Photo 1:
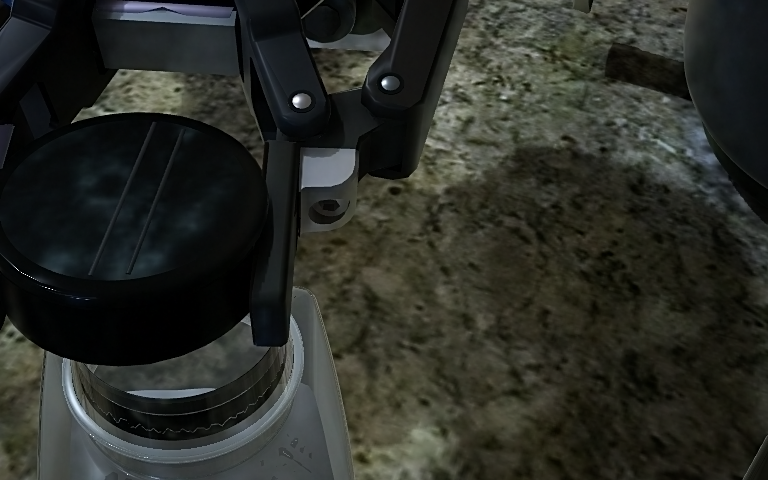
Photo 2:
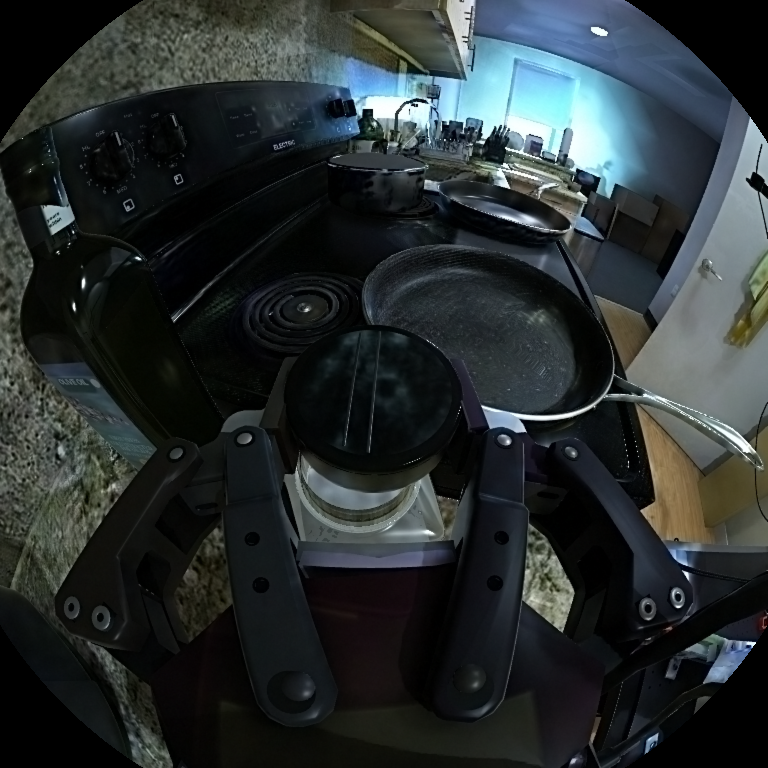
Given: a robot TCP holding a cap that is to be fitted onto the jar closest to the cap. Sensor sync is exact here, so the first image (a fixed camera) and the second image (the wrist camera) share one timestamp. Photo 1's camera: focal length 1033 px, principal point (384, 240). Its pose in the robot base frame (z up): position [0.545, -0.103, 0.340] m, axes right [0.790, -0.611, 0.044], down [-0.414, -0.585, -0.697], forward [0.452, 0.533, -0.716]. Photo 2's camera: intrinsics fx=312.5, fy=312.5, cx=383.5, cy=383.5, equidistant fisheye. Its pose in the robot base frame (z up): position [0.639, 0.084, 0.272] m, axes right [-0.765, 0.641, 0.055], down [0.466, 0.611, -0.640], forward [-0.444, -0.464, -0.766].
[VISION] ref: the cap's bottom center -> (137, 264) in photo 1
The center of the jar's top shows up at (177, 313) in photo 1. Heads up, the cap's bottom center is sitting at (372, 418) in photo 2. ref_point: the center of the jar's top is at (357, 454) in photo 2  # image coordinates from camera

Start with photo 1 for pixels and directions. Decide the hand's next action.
Shift the cap 6.6 mm right and 2.2 mm to the far side. Then push it straight on.
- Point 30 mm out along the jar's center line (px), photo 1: (163, 217)
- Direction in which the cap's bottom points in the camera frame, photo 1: [-0.05, 0.72, 0.69]
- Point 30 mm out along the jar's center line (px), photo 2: (355, 410)
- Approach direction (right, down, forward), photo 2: [-0.05, 0.64, 0.77]
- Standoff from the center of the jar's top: 20.0 mm
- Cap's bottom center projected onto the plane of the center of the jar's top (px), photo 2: (371, 445)
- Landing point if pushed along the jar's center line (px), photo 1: (149, 326)
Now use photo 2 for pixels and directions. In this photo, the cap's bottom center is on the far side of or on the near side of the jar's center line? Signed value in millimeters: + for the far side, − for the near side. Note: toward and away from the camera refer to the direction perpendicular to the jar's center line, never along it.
3.9
